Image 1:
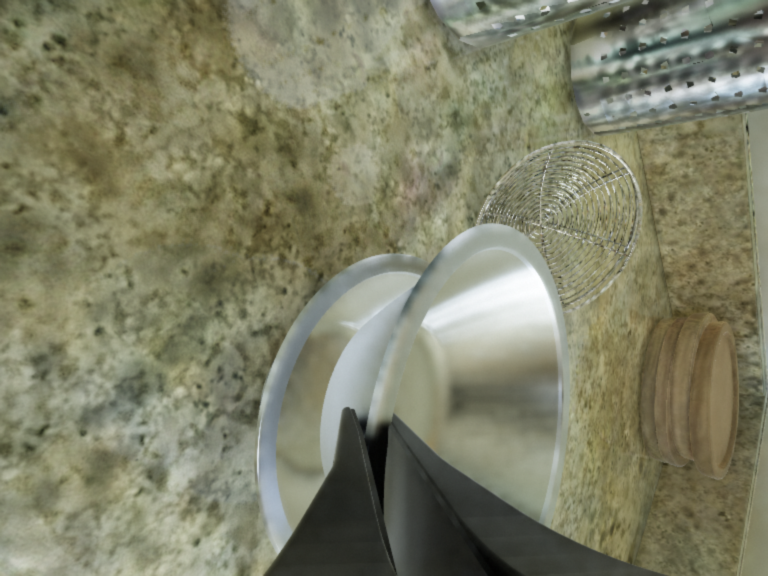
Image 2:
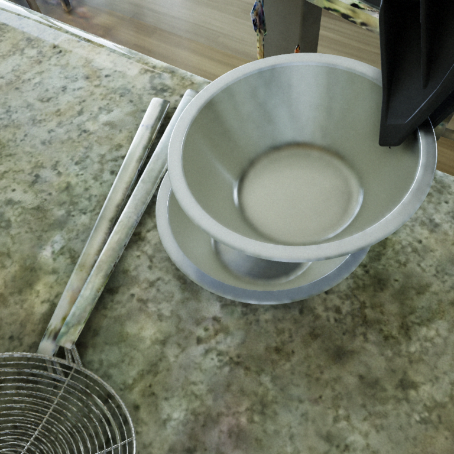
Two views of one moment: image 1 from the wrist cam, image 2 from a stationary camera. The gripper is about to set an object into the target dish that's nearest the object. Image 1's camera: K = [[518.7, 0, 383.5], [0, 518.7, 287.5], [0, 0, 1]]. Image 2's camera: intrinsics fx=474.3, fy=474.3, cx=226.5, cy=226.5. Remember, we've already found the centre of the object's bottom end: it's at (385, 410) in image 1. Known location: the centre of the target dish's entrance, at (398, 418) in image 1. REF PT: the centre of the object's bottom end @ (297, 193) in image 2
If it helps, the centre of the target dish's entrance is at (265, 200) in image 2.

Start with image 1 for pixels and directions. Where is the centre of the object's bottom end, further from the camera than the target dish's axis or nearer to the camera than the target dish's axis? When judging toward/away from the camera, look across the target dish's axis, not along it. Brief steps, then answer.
Image 1: leading end at (385, 410), target dish at (398, 418)
Image 2: leading end at (297, 193), target dish at (265, 200)
Let g be the gap along the axis, d the offset away from image 1's camera, and s the offset downward in image 1
s ≈ -1.8 mm
In image 1 it looks -5.7 mm out along the axis: 0.78 g + 0.63 d = -5.7
In image 2 it looks 19.8 mm across the axis (right is positive): -1.0 d - 0.04 s = 19.8
Solving: g = 8.6 mm, d = -19.7 mm
Final answer: Nearer
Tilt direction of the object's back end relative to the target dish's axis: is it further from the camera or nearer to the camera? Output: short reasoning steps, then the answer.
If it were straight, the object would be seen about 50° from end-on
It's seen about 54° from end-on
Its back end leans 54 - 50 = 4° further from the camera, so its leading end points nearer to the camera
Final answer: Further
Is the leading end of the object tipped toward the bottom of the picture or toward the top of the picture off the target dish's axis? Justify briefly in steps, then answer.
Leading end at (385, 410)
30 mm back along its center line: (452, 425)
If it were straight, that would be at (448, 426)
The difference has a component of 2.3 px toward the top of the picture
At about 2.9 px/mm, that's 2.3 / 2.9 = 0.8 mm
Its back end leans asin(0.8 / 30) = 2° that way, so its leading end points toward the bottom of the picture
Final answer: Down
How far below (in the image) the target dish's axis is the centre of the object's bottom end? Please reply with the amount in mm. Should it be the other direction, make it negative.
-1.8
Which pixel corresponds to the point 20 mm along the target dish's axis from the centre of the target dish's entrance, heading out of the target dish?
(436, 428)
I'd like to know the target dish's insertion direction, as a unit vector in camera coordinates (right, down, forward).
[-0.74, -0.03, 0.67]
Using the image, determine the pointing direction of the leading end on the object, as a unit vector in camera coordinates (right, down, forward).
[-0.79, -0.03, 0.61]
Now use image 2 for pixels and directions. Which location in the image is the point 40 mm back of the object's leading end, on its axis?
(296, 151)
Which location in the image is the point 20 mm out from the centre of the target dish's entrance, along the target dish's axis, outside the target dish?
(265, 180)
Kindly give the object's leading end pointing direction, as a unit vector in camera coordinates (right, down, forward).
[0.13, 0.51, 0.85]
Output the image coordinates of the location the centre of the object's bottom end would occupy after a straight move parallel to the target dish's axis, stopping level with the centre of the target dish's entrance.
(296, 201)
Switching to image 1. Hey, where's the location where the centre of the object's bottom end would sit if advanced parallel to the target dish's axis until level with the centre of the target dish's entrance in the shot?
(369, 406)
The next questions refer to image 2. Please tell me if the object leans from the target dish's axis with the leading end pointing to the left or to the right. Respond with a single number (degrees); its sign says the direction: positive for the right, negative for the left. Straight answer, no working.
4
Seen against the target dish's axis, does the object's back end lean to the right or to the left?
Left
